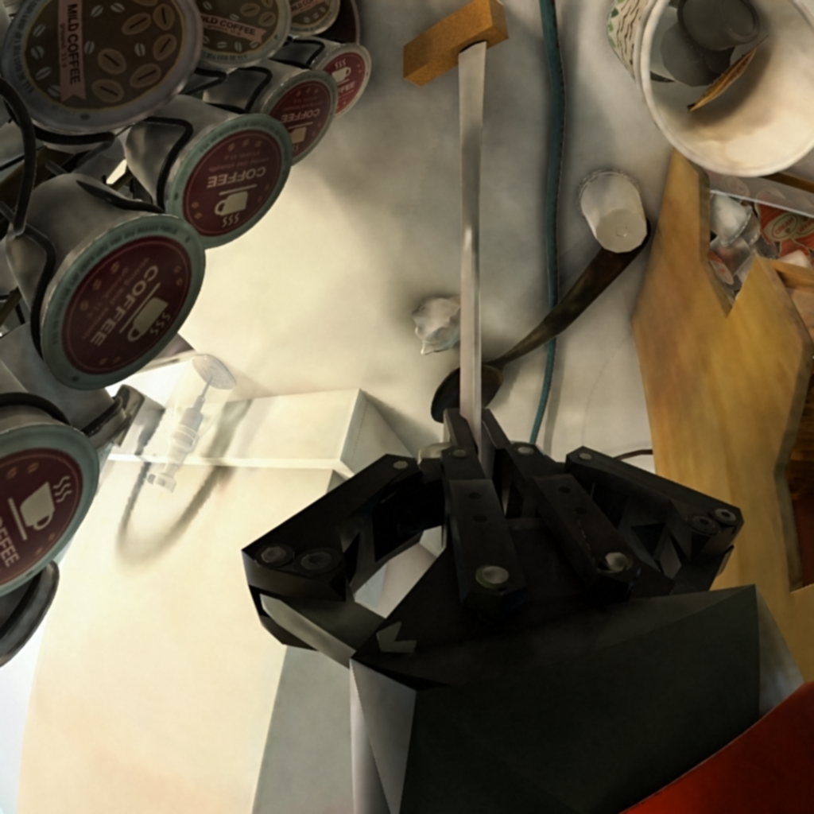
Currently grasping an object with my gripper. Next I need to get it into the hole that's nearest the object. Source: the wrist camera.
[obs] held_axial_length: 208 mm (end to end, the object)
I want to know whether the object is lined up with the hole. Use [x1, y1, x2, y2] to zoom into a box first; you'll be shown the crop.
[390, 30, 540, 180]
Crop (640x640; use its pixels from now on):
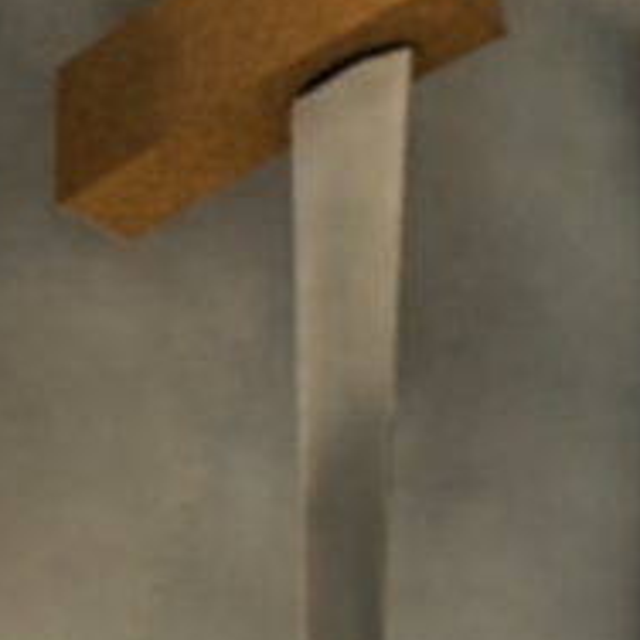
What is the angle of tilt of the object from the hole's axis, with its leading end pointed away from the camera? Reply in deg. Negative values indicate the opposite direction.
0
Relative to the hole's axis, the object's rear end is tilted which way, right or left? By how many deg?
left, 1°
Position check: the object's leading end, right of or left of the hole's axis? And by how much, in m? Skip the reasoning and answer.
left, 0.0001 m
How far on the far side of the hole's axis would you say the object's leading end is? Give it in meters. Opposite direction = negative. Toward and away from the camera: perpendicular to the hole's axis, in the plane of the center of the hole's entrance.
-0.0016
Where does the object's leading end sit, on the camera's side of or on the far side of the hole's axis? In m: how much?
camera's side, 0.0016 m
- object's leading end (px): x=347, y=72
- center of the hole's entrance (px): x=348, y=73
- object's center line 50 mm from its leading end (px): x=371, y=430
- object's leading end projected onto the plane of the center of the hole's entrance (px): x=346, y=63
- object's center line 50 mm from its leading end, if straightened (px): x=377, y=430
